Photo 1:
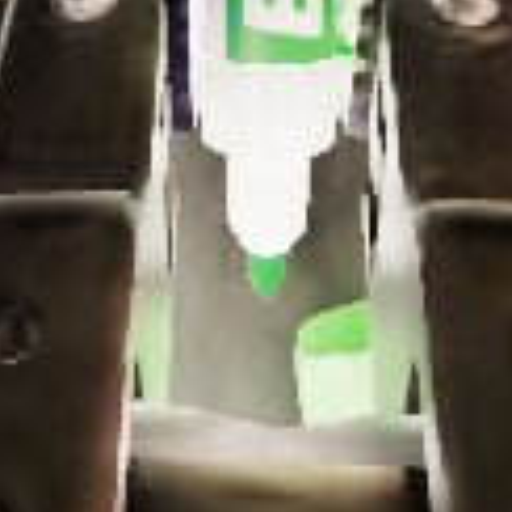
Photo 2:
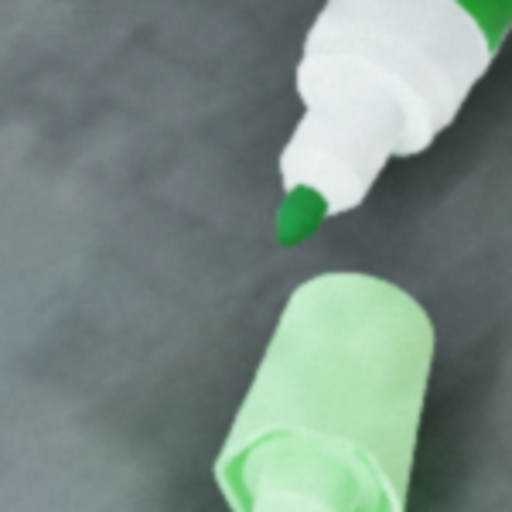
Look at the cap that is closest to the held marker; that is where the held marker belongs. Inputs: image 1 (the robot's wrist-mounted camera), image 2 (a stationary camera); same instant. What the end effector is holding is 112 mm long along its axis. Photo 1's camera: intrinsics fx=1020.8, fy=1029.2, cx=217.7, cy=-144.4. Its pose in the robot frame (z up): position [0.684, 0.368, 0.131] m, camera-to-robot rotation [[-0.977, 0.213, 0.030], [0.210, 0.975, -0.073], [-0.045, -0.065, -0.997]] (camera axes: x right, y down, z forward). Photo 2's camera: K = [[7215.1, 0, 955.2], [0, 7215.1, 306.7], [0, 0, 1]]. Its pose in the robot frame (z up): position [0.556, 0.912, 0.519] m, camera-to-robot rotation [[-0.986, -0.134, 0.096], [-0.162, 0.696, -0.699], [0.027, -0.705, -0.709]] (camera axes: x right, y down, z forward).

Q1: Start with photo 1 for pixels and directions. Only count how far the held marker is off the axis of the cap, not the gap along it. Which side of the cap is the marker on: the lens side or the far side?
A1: the lens side
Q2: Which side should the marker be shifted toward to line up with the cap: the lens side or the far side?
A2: the far side
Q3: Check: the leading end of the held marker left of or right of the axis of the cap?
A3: Left
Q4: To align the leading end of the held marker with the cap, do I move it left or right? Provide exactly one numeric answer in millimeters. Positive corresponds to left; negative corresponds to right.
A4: -9.4
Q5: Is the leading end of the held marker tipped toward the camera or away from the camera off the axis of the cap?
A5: Away
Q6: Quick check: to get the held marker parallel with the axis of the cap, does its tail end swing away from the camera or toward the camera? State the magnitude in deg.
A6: Away, 9°
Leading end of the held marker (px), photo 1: [266, 295]
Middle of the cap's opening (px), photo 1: [353, 327]
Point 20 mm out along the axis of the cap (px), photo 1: [317, 162]
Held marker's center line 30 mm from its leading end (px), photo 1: [268, 44]
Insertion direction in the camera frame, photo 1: [0.21, 0.98, -0.07]
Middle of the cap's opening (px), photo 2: [360, 326]
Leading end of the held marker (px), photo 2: [284, 242]
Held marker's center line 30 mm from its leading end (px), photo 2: [409, 28]
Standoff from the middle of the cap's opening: 6.9 mm
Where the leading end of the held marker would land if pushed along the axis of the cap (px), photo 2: [268, 290]
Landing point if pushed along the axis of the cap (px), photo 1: [279, 354]
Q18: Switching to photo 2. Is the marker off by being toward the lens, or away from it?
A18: Toward the lens, 1.0 mm.
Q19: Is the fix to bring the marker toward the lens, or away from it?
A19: Away from the lens, 1.0 mm.
